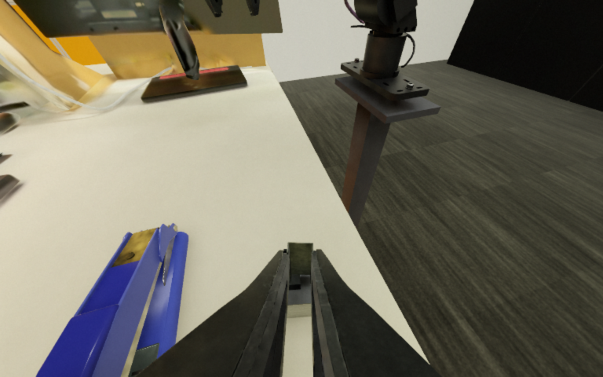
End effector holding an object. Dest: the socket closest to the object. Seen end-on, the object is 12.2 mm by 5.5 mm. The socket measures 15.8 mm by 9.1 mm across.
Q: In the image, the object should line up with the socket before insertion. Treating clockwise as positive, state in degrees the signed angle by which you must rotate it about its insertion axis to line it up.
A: -5°

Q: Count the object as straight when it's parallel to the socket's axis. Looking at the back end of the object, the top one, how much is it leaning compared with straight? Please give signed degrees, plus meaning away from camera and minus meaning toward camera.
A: +4°

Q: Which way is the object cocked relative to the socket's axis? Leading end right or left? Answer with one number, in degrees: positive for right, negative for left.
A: -3

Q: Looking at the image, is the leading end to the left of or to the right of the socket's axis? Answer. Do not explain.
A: Right

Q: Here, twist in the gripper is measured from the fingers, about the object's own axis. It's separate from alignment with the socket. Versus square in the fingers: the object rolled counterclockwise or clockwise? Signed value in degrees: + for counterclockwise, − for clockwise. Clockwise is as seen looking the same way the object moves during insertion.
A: -1
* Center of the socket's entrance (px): (287,282)
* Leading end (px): (300,278)
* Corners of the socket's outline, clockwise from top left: (274,275), (299,273), (300,289), (273,291)
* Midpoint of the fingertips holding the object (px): (300,260)
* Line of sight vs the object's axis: 23°
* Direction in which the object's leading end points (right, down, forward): [0.00, 0.74, 0.67]
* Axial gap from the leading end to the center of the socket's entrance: 0.0032 m
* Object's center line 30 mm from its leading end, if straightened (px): (298,256)
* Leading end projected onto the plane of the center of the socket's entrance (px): (300,280)
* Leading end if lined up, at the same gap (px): (286,280)
